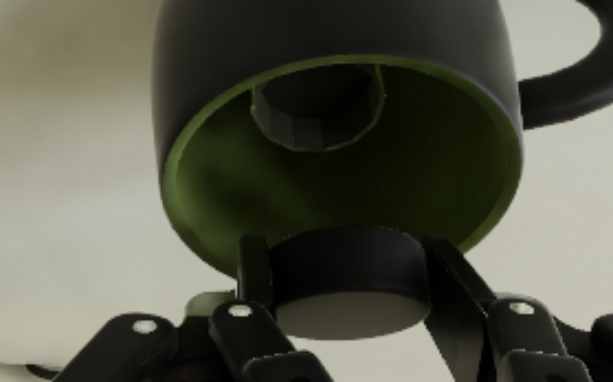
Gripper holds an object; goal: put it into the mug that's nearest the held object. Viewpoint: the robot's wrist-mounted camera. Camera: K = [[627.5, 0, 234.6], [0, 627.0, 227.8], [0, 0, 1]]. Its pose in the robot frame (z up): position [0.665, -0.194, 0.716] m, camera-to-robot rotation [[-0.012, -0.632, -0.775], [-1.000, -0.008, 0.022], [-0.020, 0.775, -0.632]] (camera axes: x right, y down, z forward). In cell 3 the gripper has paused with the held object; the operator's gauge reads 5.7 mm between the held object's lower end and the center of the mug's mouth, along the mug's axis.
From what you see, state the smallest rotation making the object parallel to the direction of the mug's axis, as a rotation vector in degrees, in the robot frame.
[-1, 13, 0]
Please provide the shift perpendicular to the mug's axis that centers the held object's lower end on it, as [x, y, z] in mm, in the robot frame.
[17.0, 2.8, 0.0]
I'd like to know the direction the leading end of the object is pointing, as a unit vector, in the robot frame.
[0.22, 0.02, -0.97]
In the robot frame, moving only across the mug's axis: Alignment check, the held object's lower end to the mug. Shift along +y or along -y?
+y
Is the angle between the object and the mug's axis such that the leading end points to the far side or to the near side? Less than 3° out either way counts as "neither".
Near side
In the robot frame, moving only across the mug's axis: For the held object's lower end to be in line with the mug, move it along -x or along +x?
+x
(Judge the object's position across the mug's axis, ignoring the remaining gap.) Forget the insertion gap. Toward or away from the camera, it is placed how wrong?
Too far away from the camera
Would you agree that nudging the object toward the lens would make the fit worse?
No
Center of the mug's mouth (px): [335, 199]
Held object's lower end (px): [340, 257]
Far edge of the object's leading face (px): [344, 286]
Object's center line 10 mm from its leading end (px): [343, 292]
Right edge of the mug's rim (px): [508, 180]
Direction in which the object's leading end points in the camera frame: [0.00, -0.90, 0.44]
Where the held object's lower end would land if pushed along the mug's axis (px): [339, 241]
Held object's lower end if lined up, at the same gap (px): [337, 217]
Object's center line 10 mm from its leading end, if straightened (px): [344, 289]
